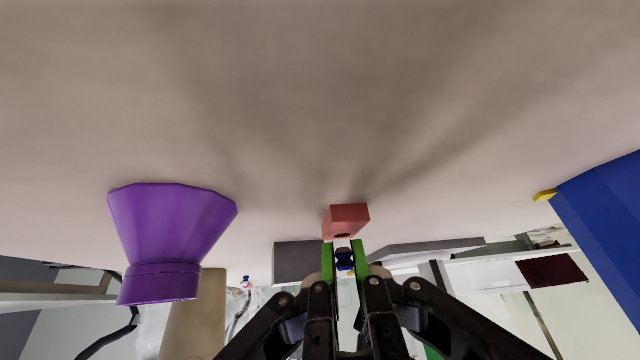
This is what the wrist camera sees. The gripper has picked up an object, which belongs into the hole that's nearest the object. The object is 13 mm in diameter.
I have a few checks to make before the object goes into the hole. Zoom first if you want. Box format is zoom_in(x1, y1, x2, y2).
zoom_in(300, 190, 400, 290)
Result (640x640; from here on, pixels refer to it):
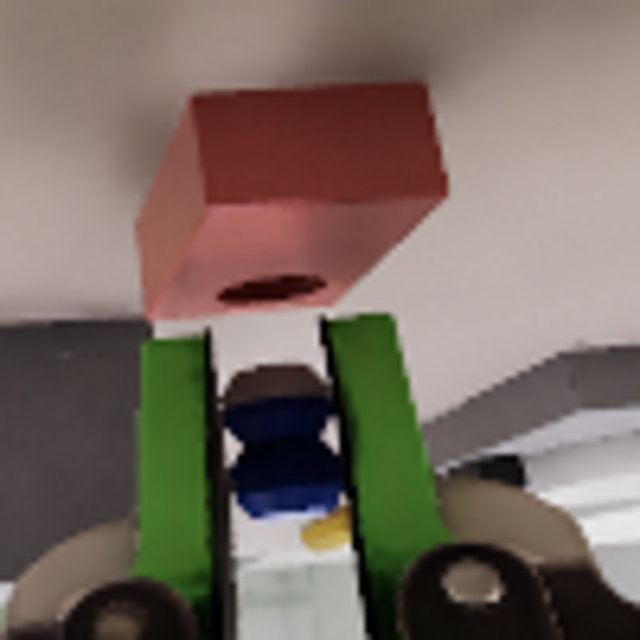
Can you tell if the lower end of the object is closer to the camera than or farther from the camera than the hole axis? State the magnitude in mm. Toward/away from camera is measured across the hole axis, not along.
Hard to tell from this view: probably between 8.0 mm closer and 7.0 mm farther. I'd look again from closer, or from another side.
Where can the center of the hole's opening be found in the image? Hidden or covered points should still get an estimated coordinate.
[270, 290]
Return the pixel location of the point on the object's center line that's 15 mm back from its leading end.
[292, 506]
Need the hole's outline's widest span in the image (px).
112 px
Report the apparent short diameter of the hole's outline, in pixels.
26 px
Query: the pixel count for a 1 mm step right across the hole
7.9
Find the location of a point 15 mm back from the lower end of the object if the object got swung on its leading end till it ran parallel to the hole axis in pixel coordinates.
[292, 506]
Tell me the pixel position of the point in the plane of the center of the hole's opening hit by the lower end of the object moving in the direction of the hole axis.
[257, 281]
